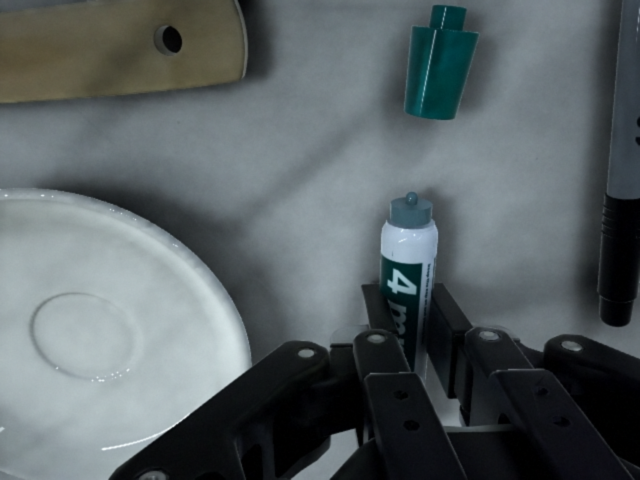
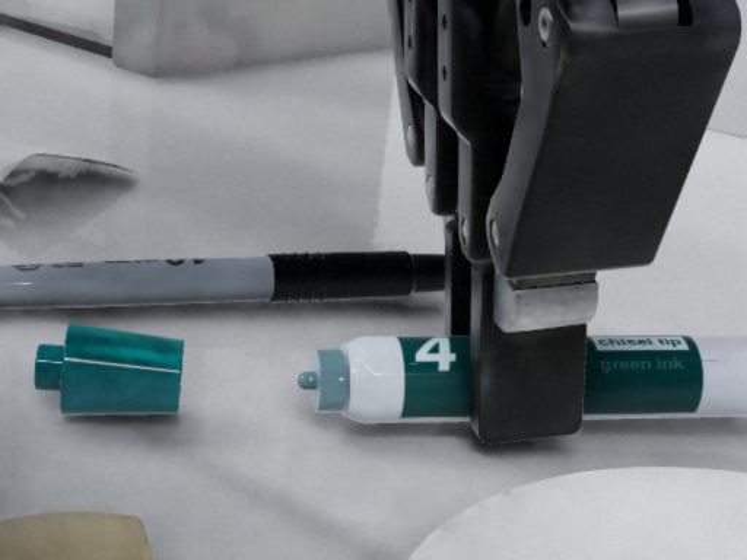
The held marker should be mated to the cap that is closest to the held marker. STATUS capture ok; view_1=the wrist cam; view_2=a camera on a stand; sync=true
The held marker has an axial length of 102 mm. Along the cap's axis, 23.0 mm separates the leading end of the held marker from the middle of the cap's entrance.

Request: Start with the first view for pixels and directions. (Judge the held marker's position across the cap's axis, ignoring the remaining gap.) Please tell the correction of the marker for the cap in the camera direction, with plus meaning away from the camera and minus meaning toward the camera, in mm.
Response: +1.7 mm

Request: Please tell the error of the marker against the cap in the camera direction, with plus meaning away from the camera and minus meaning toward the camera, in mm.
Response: -1.7 mm

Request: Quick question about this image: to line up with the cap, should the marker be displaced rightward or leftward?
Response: It should be displaced rightward.

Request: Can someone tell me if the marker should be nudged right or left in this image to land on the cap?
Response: It should be nudged right.

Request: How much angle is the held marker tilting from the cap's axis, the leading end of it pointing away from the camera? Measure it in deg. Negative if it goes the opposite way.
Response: 0.7

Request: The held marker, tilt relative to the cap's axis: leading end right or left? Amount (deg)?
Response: 6.5 degrees left

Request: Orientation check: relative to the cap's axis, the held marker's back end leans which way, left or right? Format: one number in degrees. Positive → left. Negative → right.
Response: -6.5
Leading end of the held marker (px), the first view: (412, 191)
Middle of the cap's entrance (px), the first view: (429, 114)
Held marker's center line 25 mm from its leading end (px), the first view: (407, 266)
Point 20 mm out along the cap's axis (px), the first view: (416, 181)
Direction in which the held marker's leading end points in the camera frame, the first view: [-0.01, -0.92, -0.39]
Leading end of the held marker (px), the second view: (297, 380)
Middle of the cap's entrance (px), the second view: (181, 376)
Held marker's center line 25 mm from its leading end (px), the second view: (419, 379)
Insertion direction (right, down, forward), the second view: [-0.99, -0.08, -0.12]
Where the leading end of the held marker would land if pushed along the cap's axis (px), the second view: (181, 372)
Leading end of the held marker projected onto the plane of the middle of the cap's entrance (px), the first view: (426, 115)

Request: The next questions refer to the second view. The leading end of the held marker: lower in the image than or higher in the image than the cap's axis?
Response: Higher
